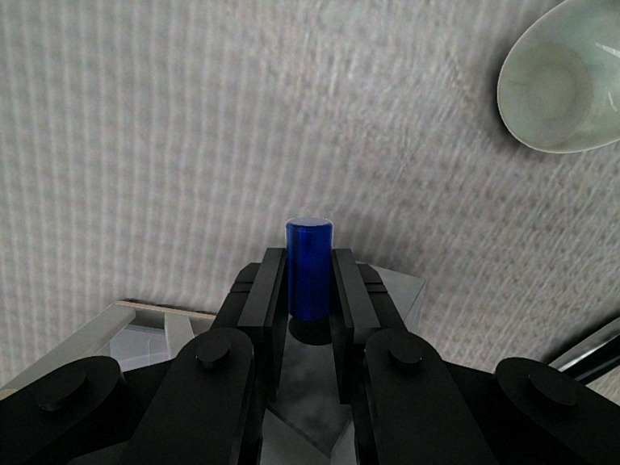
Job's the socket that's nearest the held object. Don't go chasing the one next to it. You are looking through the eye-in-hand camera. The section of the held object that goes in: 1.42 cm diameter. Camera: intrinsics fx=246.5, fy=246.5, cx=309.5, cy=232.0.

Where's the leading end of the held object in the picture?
(308, 308)
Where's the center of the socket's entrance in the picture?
(316, 325)
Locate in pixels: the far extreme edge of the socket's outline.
(316, 309)
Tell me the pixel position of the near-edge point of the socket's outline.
(315, 345)
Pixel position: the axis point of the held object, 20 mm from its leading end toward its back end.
(308, 252)
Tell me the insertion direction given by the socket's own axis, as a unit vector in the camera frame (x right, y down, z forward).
[-0.03, 0.96, 0.29]
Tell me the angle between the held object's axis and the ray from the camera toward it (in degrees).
57.2
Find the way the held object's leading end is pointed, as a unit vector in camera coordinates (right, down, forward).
[-0.01, 0.96, 0.27]
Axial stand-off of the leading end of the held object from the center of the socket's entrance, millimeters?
7 mm
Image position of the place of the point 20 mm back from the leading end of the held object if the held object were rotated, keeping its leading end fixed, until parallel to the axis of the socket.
(309, 253)
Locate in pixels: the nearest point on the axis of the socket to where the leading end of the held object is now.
(316, 307)
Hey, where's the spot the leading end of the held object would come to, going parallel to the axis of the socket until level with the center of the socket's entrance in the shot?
(307, 325)
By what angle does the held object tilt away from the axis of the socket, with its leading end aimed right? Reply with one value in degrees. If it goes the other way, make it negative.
0.9
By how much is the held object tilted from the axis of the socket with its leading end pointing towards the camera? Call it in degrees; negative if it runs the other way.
1.1
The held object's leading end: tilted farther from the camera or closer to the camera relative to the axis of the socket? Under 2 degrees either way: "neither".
neither
